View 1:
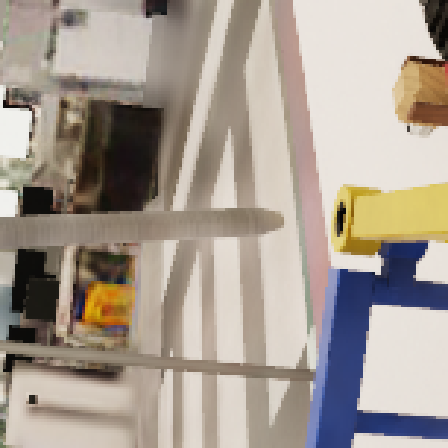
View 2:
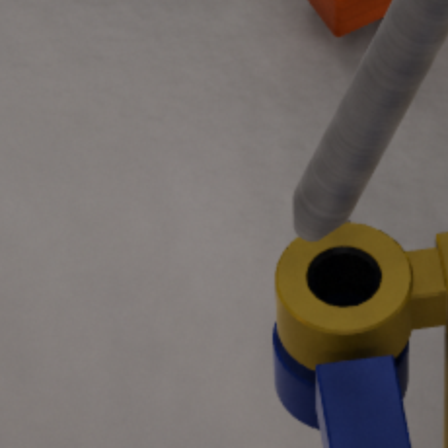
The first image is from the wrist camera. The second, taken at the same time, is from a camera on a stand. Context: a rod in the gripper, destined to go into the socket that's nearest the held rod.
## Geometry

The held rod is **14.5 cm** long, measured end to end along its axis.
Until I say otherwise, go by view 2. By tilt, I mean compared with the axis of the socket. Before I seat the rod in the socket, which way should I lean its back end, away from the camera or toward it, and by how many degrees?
Away from the camera, by 7 degrees.

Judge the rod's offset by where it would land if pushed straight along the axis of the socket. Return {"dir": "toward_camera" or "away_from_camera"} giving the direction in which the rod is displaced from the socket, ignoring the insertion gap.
{"dir": "toward_camera"}

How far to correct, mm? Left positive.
-3.3 mm

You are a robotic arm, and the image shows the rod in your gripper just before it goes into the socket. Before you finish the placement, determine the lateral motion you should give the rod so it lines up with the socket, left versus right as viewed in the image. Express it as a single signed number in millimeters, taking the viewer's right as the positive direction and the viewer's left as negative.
+3.3 mm

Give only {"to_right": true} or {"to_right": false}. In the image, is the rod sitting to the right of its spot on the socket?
{"to_right": false}

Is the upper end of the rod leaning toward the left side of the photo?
No

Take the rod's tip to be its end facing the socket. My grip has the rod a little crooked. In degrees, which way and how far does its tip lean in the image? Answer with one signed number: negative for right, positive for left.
15°
